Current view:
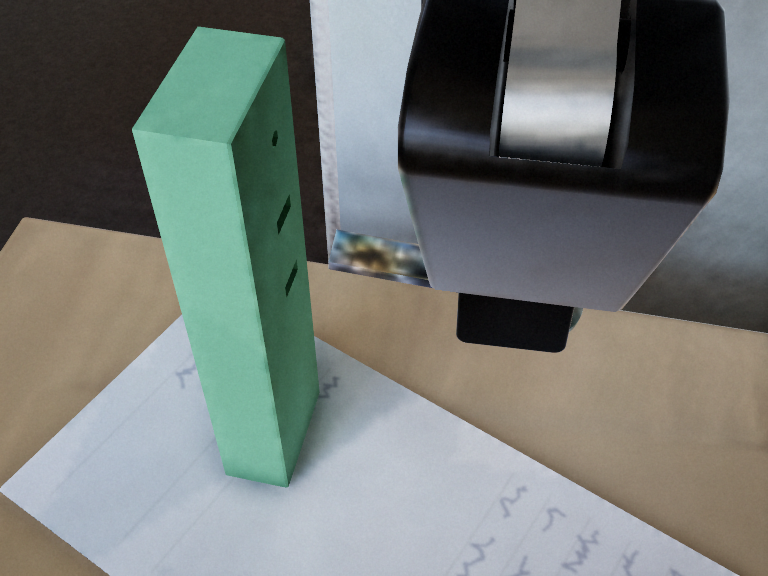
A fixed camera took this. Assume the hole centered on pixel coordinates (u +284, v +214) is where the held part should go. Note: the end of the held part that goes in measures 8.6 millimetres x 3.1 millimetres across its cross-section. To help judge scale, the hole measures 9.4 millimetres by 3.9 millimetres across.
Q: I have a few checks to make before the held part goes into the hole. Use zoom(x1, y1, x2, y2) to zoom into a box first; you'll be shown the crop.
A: zoom(200, 120, 480, 400)
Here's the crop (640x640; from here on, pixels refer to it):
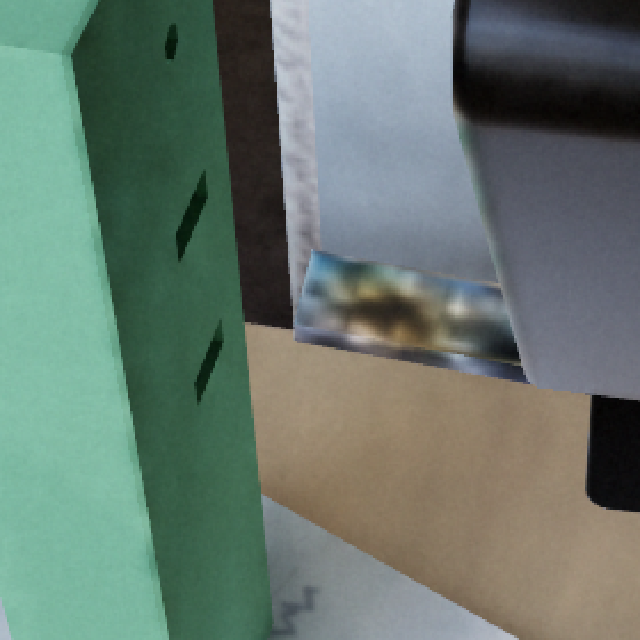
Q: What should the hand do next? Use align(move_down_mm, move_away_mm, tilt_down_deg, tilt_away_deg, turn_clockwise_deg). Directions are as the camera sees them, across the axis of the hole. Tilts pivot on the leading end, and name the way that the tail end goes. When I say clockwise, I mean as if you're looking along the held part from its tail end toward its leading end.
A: align(-5.7, 6.3, -1, -6, 10)
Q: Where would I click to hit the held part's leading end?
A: (302, 295)
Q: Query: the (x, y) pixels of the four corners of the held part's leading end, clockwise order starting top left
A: (312, 248), (311, 266), (292, 342), (292, 324)
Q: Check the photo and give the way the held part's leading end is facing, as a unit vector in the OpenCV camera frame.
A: [-0.98, -0.18, 0.03]
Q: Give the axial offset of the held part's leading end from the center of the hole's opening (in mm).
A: 13.3 mm
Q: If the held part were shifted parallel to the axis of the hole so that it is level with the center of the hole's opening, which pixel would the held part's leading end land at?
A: (164, 272)
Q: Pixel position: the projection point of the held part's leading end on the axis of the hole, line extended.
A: (325, 237)
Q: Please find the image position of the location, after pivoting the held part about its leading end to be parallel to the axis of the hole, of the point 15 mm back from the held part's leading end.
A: (461, 321)
